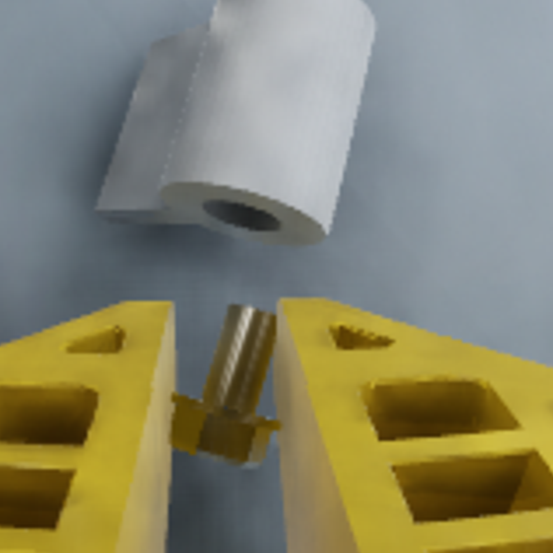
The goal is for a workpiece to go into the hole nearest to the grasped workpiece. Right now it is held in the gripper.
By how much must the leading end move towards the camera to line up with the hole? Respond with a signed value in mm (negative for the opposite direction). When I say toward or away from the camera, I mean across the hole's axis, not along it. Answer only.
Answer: -1.9
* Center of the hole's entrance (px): (242, 216)
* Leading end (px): (255, 311)
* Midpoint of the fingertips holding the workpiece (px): (225, 337)
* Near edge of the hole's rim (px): (244, 204)
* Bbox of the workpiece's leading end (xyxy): [228, 303, 282, 318]
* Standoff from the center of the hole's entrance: 10.6 mm
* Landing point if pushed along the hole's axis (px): (279, 221)
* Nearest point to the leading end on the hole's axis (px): (216, 304)
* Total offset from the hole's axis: 4.7 mm
